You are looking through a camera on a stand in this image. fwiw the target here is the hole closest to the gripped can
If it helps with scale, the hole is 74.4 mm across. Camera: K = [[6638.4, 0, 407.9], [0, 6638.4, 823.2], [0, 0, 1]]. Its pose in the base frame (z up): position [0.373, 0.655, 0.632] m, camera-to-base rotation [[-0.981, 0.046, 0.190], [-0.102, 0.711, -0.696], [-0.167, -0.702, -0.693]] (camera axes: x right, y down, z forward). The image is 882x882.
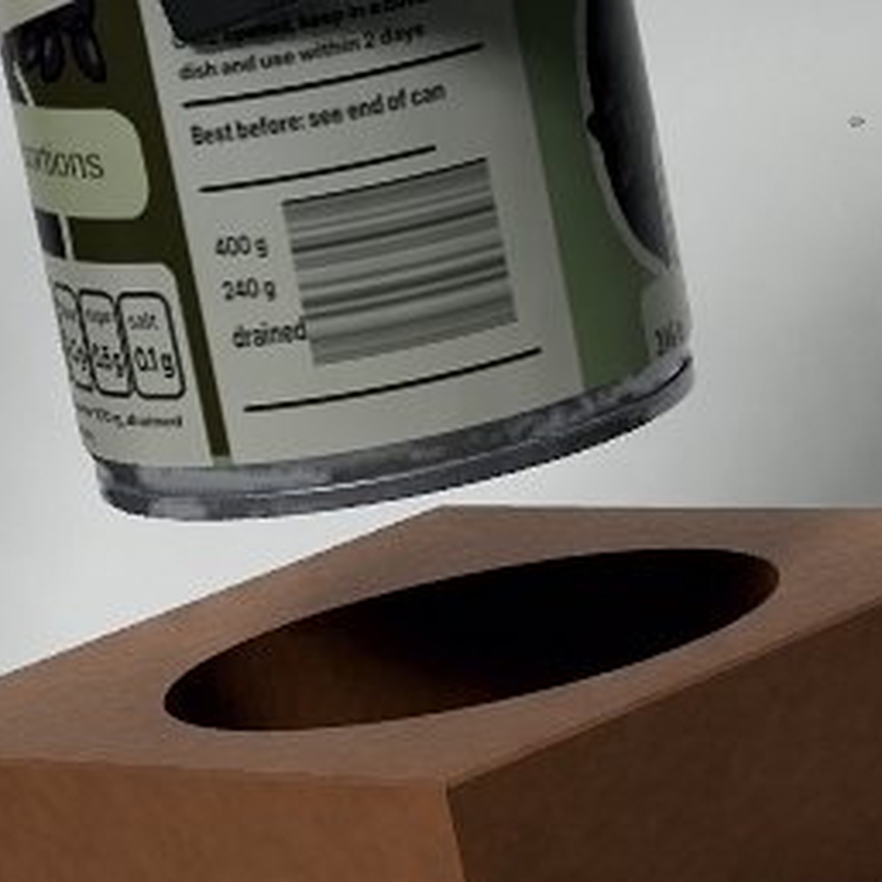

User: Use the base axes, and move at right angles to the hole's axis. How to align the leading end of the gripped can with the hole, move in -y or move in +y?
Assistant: +y

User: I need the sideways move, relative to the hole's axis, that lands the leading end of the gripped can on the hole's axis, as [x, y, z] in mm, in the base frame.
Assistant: [-4.3, 2.7, 2.1]
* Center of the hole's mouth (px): (470, 637)
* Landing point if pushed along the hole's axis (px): (440, 635)
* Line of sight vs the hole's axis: 78°

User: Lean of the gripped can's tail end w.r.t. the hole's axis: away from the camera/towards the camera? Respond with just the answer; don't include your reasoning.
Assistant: Towards

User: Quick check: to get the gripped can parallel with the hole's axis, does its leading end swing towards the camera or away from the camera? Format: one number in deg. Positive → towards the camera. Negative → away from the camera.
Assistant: 2
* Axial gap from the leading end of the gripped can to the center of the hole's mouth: 25 mm
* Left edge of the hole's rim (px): (163, 702)
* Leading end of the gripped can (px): (397, 433)

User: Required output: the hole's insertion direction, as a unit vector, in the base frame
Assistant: [-0.11, 0.49, -0.86]
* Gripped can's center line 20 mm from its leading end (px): (365, 268)
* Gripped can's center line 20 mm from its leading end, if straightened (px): (362, 268)
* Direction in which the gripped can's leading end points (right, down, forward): [0.19, 0.95, 0.27]
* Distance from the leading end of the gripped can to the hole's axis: 5 mm
